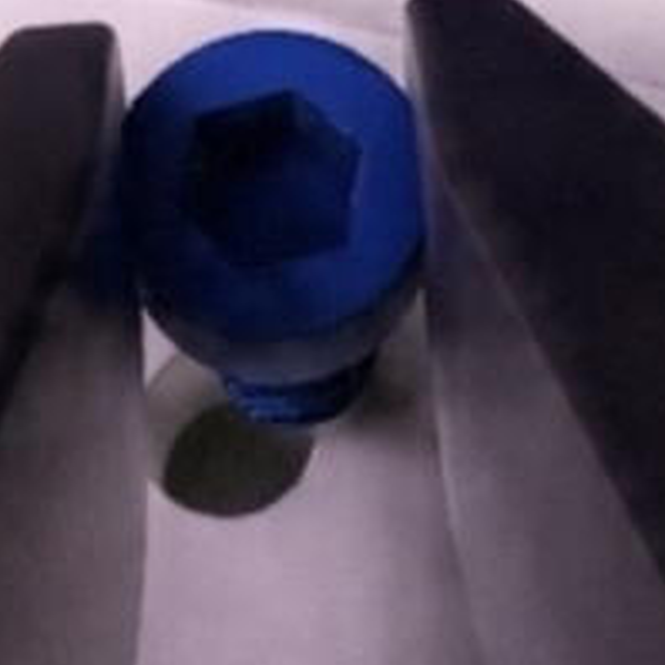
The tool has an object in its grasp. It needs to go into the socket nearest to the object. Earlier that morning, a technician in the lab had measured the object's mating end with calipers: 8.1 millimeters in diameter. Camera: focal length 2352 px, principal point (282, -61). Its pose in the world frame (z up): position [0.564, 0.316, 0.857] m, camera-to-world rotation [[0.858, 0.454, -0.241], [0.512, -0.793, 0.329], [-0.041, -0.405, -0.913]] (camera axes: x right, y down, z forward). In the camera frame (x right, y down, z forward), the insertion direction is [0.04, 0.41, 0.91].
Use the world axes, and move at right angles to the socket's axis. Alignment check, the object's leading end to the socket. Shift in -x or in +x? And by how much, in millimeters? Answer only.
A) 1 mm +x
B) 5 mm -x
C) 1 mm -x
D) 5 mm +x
C
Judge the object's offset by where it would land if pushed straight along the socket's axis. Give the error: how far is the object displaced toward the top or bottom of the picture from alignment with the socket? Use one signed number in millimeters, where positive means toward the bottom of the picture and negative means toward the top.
-3 mm
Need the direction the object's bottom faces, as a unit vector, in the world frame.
[-0.01, 0.01, -1.00]
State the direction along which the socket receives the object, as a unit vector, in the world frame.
[0.00, 0.00, -1.00]
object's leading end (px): (295, 346)
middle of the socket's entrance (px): (227, 425)
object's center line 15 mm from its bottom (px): (283, 268)
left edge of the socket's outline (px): (138, 426)
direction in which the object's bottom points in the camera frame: [0.04, 0.39, 0.92]
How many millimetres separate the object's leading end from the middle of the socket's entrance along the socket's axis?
Hard to tell from nearly end-on: probably 0 to 13 mm. A look from the side would help.
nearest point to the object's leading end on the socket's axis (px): (223, 410)
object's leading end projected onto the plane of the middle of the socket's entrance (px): (297, 363)
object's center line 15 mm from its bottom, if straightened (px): (282, 262)
